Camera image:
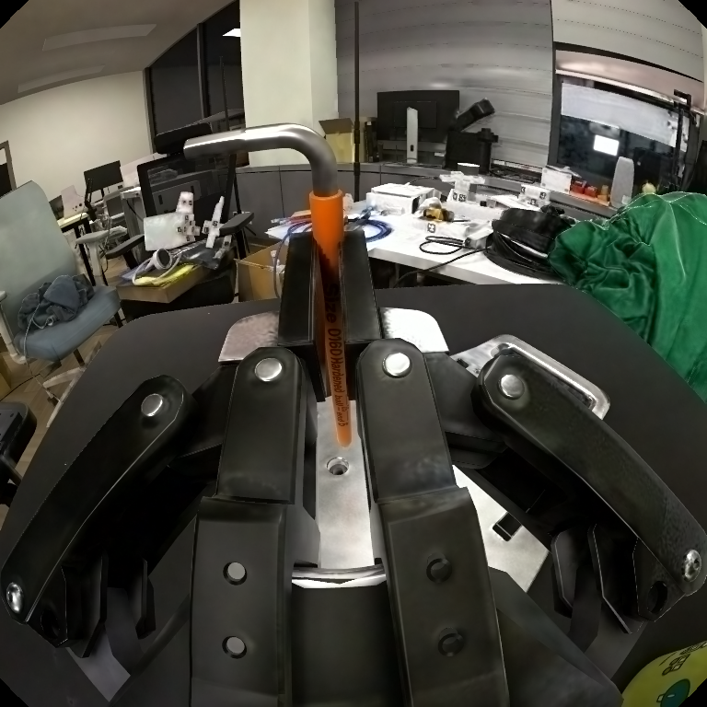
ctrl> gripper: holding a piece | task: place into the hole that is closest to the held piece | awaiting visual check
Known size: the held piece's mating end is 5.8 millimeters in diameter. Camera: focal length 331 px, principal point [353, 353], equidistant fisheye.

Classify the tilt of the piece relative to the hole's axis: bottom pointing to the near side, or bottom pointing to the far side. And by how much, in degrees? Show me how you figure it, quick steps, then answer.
If it were straight, the piece would be seen about 37° from end-on
It's seen about 23° from end-on
Its upper end leans 37 - 23 = 14° to the near side, so its bottom points to the far side
Final answer: Far side, 14 degrees

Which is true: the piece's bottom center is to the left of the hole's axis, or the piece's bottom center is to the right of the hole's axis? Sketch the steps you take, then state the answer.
Bottom at [345, 447], hole at [337, 466]
Gap along the axis ≈ 15.7 mm
Pushed straight in, it lands at [346, 463]
Its miss has a component of 9.4 px right
Scale that way ≈ 1.7 px/mm
Offset = 9.4 / 1.7 = 5.5 mm
Final answer: Right
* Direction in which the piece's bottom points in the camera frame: [0.02, 0.63, 0.78]
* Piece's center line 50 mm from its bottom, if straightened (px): [340, 379]
